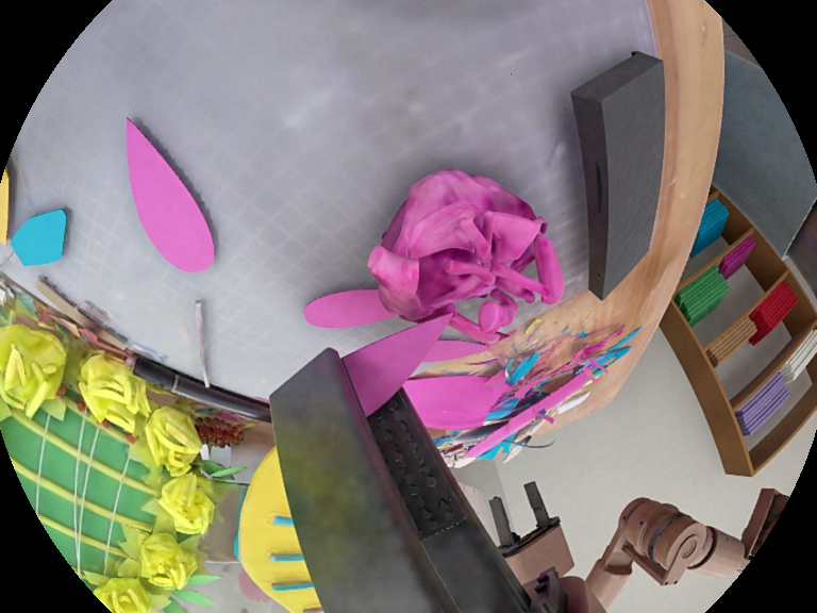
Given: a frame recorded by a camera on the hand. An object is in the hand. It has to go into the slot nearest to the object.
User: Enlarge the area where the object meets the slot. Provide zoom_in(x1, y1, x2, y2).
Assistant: zoom_in(320, 50, 670, 400)
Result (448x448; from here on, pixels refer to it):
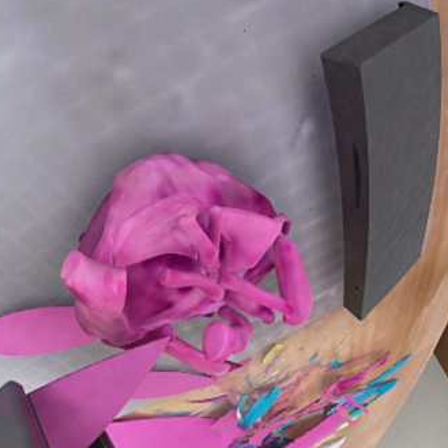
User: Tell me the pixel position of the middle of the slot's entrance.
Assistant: [357, 176]
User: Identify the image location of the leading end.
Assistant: [171, 335]
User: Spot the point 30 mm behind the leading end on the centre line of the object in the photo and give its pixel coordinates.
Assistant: [67, 416]
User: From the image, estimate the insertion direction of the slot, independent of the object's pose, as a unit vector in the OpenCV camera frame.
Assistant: [0.77, -0.63, -0.12]
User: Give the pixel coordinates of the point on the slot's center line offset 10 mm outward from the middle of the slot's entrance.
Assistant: [335, 196]
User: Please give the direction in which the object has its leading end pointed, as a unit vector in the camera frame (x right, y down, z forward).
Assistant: [0.77, -0.63, -0.14]
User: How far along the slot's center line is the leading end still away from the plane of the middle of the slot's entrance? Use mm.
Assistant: 65.2 mm
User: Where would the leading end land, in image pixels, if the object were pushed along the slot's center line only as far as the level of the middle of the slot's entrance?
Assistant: [364, 168]
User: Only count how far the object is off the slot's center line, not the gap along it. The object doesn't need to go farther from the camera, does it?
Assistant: Yes, it does.
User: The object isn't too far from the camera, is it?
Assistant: No, it isn't.
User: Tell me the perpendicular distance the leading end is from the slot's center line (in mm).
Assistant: 5.1 mm
